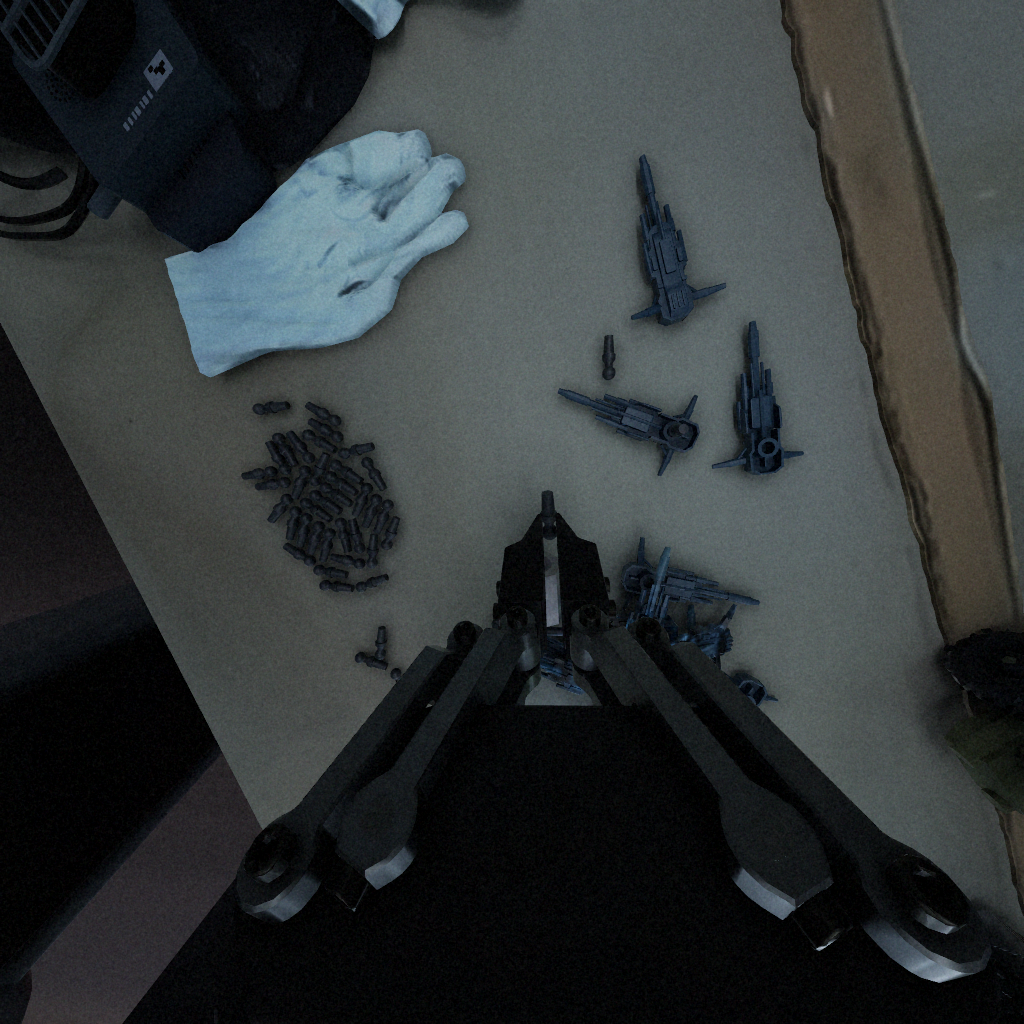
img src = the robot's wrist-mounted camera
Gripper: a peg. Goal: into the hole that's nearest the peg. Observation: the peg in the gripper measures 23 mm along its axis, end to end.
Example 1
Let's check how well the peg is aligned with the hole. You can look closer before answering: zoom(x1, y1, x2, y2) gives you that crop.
zoom(480, 480, 630, 630)
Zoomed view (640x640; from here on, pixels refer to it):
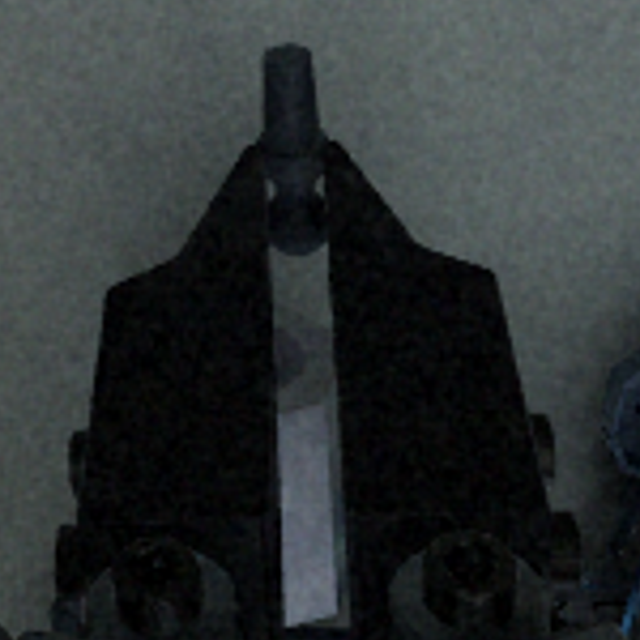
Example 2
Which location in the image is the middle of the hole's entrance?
(249, 359)
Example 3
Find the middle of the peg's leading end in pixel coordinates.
(299, 251)
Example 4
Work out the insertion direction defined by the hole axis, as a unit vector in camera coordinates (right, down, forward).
[0.11, 0.86, 0.50]
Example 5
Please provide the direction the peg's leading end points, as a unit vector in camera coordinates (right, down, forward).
[0.11, 0.87, 0.49]
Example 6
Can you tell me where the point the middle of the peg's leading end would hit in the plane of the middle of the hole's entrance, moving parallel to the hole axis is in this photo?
(307, 375)
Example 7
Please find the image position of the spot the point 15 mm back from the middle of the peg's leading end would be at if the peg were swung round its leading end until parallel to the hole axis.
(291, 128)
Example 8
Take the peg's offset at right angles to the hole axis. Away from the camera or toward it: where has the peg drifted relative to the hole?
Toward it
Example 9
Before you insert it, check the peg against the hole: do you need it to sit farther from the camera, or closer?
Farther
